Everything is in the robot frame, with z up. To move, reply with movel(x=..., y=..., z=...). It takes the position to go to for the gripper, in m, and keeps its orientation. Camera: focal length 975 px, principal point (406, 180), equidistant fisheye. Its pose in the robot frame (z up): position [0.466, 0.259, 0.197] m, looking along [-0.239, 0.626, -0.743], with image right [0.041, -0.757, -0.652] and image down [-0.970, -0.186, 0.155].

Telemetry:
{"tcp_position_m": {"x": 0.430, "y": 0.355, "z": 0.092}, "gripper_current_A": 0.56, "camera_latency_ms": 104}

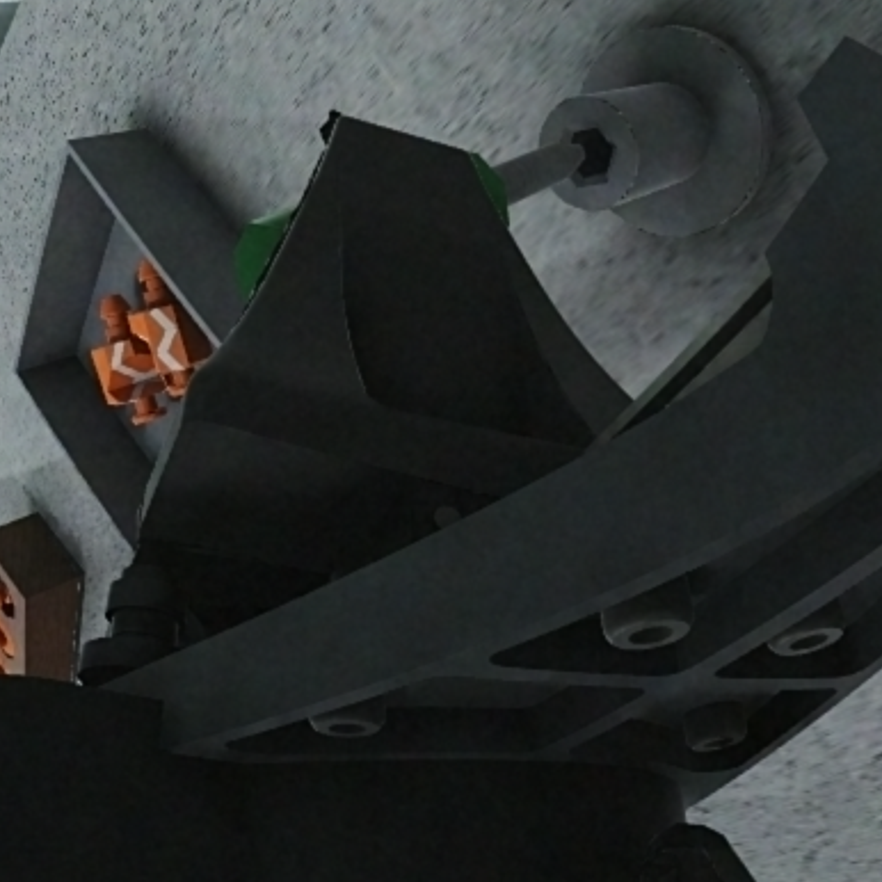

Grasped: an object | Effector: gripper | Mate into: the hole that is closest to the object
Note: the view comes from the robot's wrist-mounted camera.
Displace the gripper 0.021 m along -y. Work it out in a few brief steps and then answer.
Now at {"x": 0.430, "y": 0.355, "z": 0.092}
Move by {"x": 0.000, "y": -0.021, "z": 0.000}
x: 0.430 + 0.000 = 0.430
y: 0.355 - 0.021 = 0.334
z: 0.092 + 0.000 = 0.092
Answer: movel(x=0.430, y=0.334, z=0.092)
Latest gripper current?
0.56 A
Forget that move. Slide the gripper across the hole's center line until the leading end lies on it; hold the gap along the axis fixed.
movel(x=0.429, y=0.357, z=0.092)
